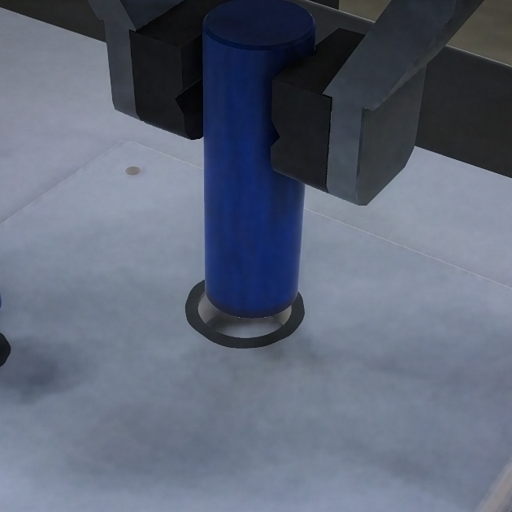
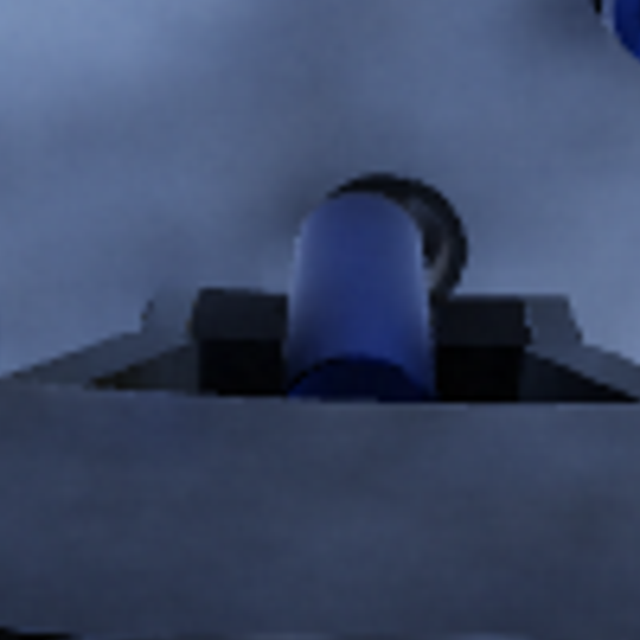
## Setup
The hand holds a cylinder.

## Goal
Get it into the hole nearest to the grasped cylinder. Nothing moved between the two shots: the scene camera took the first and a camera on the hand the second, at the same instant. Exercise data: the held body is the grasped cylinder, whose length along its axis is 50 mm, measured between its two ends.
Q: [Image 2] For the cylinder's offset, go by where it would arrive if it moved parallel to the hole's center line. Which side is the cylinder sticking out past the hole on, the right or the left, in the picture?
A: left
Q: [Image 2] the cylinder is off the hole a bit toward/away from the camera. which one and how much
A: toward, 3.9 mm
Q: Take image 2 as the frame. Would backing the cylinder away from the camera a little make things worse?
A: No
